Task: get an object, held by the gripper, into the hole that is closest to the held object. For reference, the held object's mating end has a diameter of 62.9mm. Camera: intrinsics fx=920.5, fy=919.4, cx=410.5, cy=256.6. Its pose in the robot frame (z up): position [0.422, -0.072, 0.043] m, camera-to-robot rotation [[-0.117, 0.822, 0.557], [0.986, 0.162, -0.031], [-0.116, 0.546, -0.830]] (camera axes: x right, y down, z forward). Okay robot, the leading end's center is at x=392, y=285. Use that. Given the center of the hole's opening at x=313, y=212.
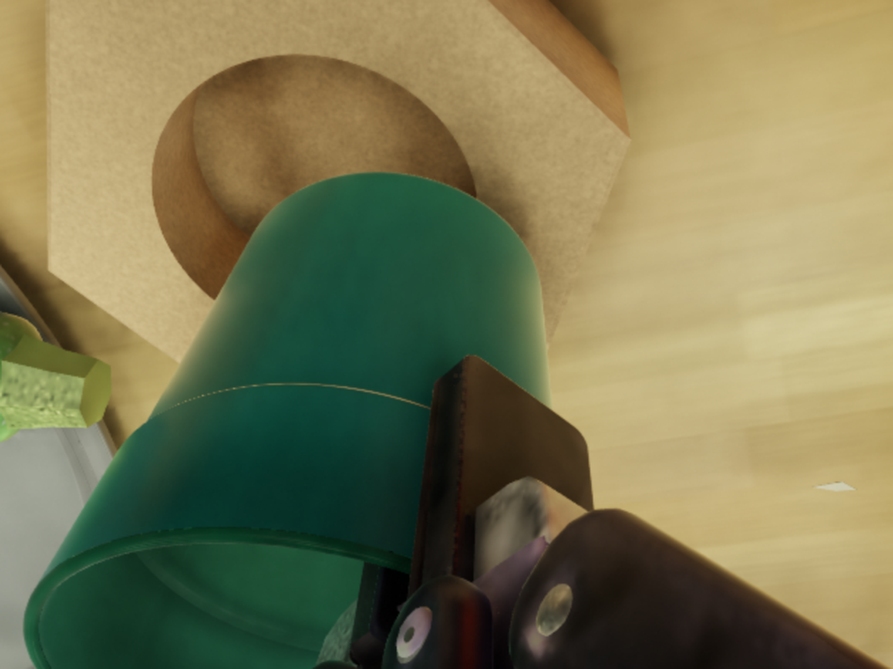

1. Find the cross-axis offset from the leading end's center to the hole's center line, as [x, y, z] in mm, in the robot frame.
[-10.7, -17.9, 0.0]
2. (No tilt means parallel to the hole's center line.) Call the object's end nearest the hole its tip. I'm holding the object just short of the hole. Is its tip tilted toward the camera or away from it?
Toward the camera.
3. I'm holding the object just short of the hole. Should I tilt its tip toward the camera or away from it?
Away from the camera.
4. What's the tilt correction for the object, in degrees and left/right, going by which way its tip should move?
2° right
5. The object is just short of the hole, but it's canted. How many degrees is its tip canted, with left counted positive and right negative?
+2°
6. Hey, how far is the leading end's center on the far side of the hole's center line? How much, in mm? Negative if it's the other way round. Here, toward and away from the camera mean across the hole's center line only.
8
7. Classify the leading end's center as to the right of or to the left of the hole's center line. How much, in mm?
right, 19 mm
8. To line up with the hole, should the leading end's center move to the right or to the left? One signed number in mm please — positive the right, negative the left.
-19
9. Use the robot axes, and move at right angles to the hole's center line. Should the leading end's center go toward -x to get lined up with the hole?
yes
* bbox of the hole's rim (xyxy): [152, 54, 478, 342]
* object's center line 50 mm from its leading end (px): x=350, y=496
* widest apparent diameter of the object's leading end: 288 px
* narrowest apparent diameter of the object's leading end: 211 px
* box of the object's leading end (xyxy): [251, 167, 537, 382]
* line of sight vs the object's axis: 43 deg
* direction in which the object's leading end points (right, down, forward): [0.12, -0.64, 0.76]
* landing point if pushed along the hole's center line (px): x=396, y=270
